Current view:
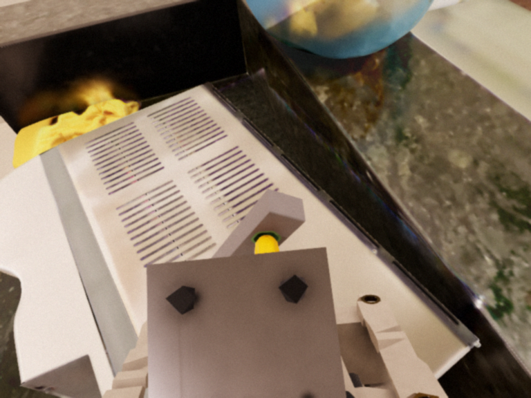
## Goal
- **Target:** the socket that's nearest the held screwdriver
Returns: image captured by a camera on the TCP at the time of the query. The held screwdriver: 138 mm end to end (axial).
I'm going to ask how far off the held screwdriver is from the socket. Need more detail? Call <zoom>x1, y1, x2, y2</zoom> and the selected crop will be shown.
<zoom>210, 170, 310, 270</zoom>
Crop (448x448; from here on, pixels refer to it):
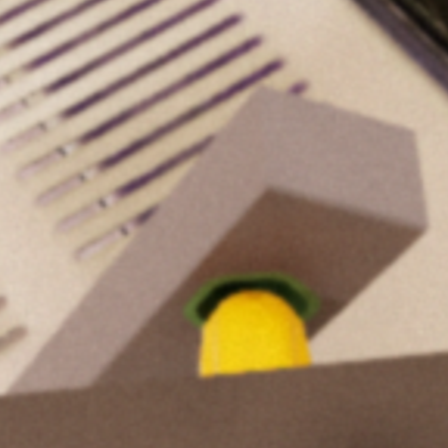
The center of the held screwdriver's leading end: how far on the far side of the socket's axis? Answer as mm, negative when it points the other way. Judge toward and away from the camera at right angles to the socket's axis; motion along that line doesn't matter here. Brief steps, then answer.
Leading end at (251, 309), socket at (252, 307)
Gap along the axis ≈ 2.5 mm
Pushed straight in, it lands at (250, 292)
Its miss has a component of 15.4 px toward the camera
Scale that way ≈ 4.09 px/mm
Offset = 15.4 / 4.09 = 3.8 mm
Answer: -3.8
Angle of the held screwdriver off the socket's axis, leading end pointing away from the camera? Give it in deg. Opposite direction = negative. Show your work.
If it were straight, the held screwdriver would be seen about 59° from end-on
It's seen about 55° from end-on
Its back end leans 59 - 55 = 4° toward the camera, so its leading end points away from the camera
Answer: +4
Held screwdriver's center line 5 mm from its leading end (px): (253, 341)
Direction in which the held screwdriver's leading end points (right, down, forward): [-0.05, -0.74, 0.67]
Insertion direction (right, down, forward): [-0.05, -0.79, 0.61]
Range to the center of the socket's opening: 20.1 cm
